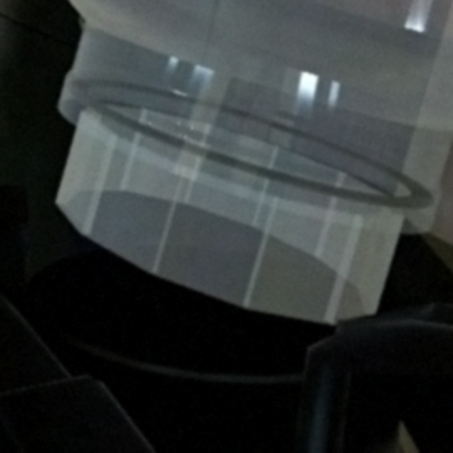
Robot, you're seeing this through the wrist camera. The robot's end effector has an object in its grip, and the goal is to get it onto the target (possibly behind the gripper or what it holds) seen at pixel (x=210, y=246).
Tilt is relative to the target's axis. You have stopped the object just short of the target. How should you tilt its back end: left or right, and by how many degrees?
Left, 14°
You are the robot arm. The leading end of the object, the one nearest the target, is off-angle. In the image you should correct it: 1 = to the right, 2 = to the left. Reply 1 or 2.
1
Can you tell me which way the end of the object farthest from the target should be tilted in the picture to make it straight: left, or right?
Left
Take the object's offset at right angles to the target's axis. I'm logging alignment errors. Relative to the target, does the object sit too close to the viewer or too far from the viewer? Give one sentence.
It sits too close to the viewer.
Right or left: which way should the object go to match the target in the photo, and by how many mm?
Left, 1.4 mm
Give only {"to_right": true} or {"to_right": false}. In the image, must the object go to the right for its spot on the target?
{"to_right": false}
